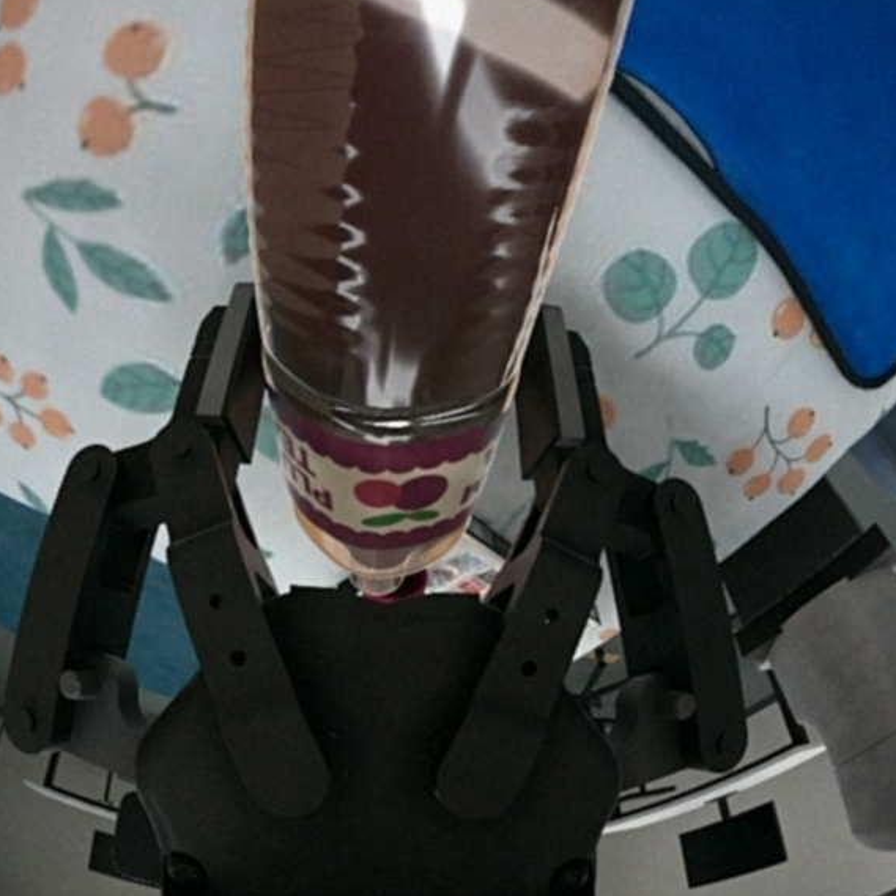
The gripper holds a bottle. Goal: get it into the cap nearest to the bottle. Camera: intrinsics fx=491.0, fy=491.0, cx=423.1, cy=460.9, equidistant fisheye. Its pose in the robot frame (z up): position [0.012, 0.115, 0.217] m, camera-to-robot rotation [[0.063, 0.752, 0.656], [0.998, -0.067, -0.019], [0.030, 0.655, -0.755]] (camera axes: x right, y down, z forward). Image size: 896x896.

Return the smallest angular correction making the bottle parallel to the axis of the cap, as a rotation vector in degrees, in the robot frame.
[-2, -12, 0]

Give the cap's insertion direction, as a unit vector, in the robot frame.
[0.98, -0.18, 0.01]

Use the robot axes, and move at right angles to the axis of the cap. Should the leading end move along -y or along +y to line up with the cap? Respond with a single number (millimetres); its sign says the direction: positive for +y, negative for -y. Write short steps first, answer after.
Move right ≈ 8.8 mm, along [0.18, 0.98, 0.06]
Move to the far side ≈ 5.0 mm, along [0.02, 0.06, -1.00]
y: 8.8 × 0.98 + 5.0 × 0.06 = 8.9 mm
Answer: 8.9

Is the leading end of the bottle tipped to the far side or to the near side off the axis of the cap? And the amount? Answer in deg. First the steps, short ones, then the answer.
If it were straight, the bottle would be seen about 37° from end-on
It's seen about 25° from end-on
Its rear end leans 37 - 25 = 12° to the near side, so its leading end points to the far side
Answer: 12 deg to the far side

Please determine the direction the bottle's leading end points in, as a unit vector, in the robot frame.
[0.97, -0.17, -0.19]

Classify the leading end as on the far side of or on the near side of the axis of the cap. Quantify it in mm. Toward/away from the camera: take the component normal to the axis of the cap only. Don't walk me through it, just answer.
5.0 mm to the near side

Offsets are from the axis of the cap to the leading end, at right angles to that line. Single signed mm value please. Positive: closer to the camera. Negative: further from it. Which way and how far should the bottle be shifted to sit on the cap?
-5.0

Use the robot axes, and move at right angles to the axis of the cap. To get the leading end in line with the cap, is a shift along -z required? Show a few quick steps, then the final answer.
Move right ≈ 8.8 mm, along [0.18, 0.98, 0.06]
Move to the far side ≈ 5.0 mm, along [0.02, 0.06, -1.00]
z: 8.8 × 0.06 + 5.0 × -1.0 = -4.5 mm
Answer: Yes

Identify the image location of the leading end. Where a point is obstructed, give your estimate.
[376, 568]

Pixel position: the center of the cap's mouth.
[395, 574]

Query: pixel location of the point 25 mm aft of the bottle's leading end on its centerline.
[378, 542]

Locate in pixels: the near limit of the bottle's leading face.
[373, 594]

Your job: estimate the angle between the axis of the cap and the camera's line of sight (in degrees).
37

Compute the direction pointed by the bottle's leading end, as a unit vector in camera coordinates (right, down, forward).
[-0.11, 0.61, 0.78]

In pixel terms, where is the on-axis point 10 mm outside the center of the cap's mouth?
[397, 561]

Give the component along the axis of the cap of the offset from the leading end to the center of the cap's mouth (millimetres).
9.4

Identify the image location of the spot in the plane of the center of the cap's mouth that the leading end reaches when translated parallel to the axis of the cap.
[375, 581]
